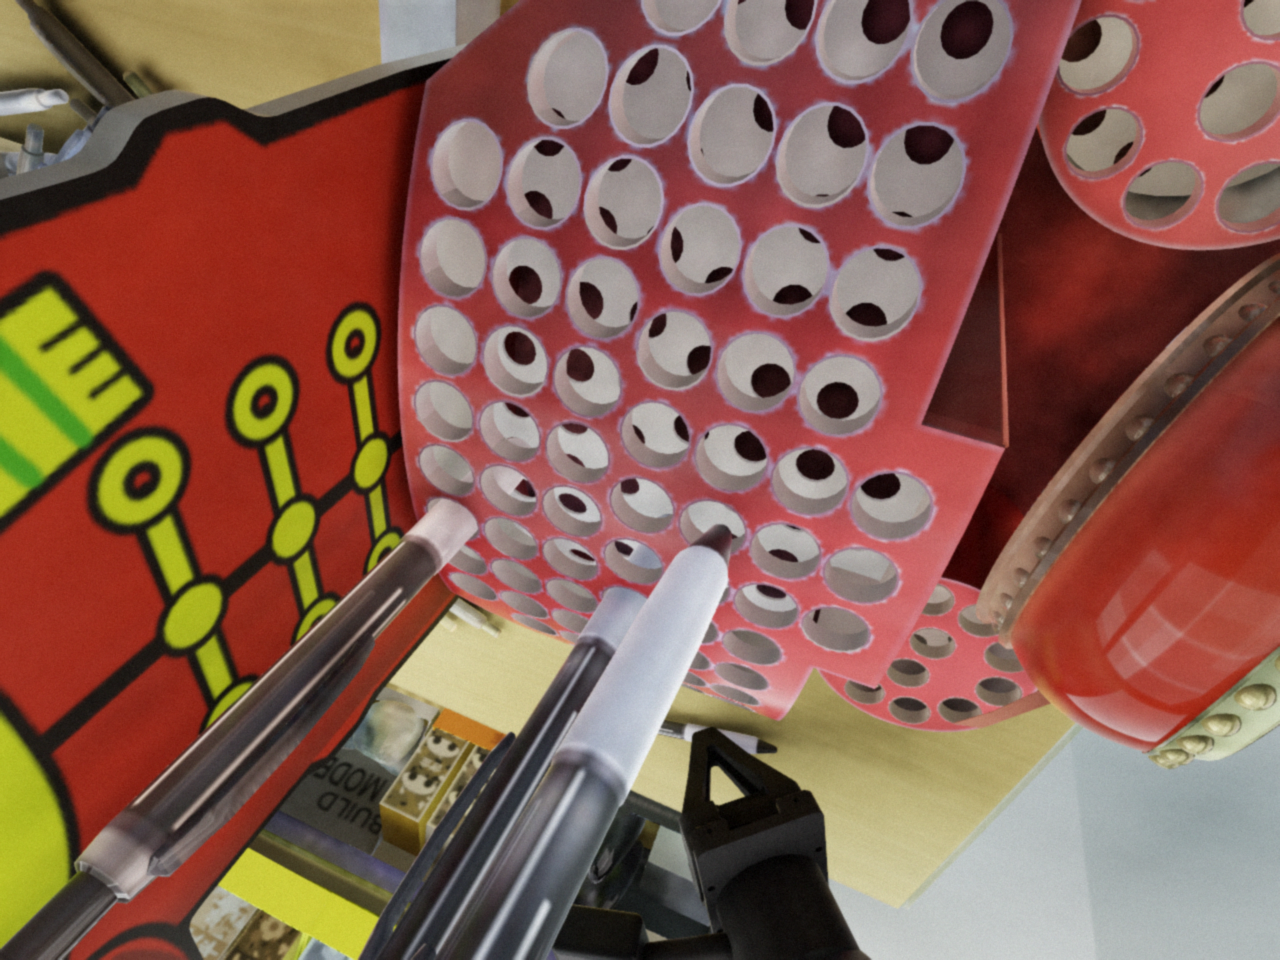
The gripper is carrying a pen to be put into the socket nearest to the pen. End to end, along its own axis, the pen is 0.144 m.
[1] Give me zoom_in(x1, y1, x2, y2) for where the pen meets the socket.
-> zoom_in(580, 440, 820, 680)
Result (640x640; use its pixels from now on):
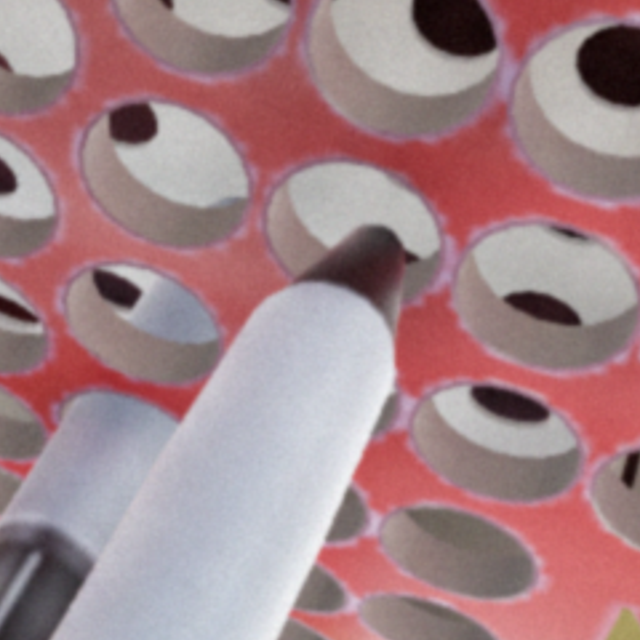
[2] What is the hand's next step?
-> Tilt the pen's back end 3 deg right and 2 deg farther from the camera, pivoting on its leading end. Move the pen 0.0021 m left and 0.0027 m farther from the camera. Then guide it straight in.
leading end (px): (381, 238)
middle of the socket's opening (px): (351, 234)
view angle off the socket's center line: 41 deg
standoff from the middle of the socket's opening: 0.0022 m
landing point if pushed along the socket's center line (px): (389, 220)
